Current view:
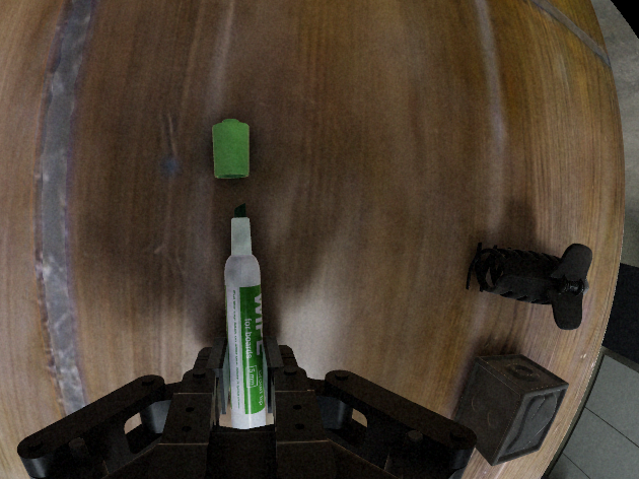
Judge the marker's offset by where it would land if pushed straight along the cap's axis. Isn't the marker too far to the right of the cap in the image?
Yes
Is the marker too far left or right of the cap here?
right
